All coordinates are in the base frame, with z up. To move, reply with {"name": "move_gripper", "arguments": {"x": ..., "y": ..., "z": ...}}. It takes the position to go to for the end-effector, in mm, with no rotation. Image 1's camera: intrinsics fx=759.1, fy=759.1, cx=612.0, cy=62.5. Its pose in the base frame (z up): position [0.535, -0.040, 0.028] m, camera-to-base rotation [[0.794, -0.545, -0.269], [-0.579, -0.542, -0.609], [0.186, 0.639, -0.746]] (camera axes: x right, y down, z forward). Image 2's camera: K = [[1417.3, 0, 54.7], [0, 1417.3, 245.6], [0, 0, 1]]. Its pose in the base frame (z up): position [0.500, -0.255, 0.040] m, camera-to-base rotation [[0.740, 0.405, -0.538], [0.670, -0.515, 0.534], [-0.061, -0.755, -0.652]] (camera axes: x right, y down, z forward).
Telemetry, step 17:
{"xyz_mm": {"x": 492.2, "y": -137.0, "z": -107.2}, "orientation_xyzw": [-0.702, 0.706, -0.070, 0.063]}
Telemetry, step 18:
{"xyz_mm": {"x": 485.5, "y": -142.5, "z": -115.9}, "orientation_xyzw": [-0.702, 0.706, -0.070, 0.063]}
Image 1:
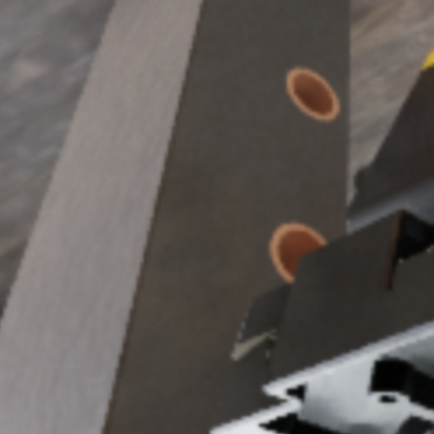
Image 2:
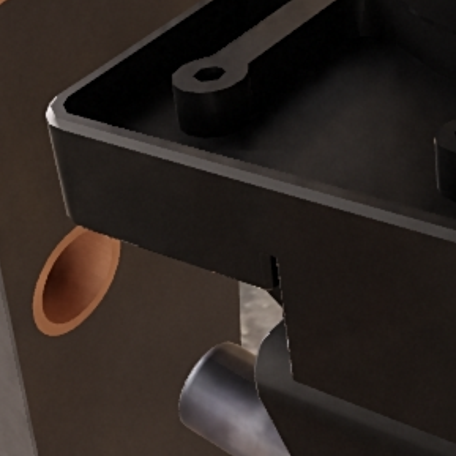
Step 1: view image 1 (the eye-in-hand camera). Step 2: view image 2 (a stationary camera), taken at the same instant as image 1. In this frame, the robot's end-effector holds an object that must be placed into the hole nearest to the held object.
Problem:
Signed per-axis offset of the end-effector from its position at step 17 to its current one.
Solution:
{"x": -6.7, "y": -5.5, "z": -8.7}
